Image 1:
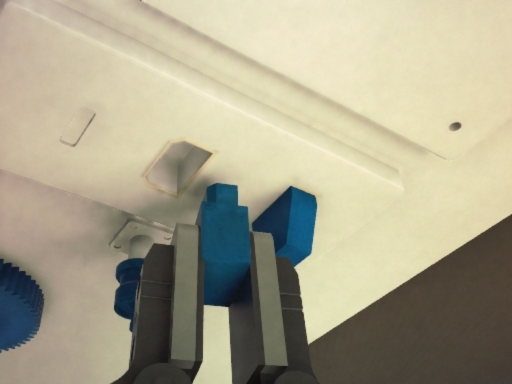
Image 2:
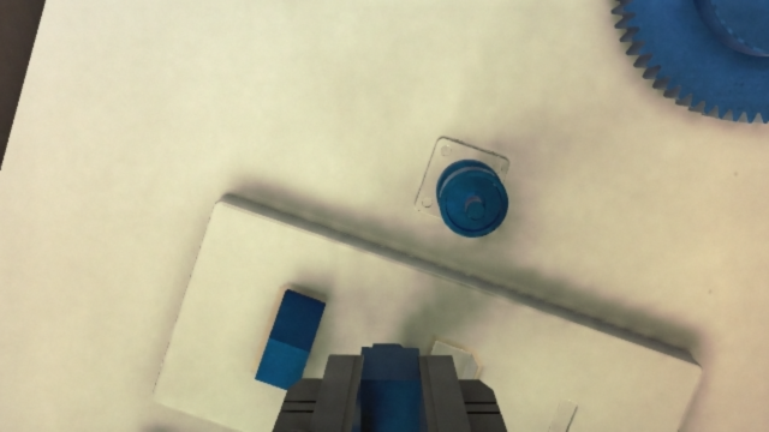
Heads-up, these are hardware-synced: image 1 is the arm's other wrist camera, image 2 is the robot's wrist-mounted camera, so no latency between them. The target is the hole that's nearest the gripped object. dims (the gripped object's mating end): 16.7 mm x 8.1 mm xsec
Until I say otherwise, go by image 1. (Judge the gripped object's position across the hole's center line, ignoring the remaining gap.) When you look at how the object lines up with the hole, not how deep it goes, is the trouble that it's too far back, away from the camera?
Yes
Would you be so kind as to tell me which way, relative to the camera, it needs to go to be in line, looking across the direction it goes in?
Toward the camera
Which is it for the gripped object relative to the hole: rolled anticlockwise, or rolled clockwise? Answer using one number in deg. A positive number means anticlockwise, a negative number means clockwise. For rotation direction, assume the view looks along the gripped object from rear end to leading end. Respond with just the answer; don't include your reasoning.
19
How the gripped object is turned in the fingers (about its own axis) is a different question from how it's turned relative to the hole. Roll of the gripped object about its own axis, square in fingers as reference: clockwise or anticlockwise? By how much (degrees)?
0°
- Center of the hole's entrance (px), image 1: (176, 168)
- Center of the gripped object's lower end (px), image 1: (216, 203)
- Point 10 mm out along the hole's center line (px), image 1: (175, 196)
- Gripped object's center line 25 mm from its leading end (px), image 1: (217, 281)
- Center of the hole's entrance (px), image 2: (444, 388)
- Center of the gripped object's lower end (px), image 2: (390, 379)
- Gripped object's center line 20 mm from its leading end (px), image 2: (390, 419)
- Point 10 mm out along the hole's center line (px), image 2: (446, 406)
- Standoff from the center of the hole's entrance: 6.5 mm
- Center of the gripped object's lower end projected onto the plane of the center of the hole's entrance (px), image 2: (391, 368)
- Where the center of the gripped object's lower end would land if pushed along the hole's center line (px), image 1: (216, 185)
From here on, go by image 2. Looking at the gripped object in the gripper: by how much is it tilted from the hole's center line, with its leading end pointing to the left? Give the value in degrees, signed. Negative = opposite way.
1
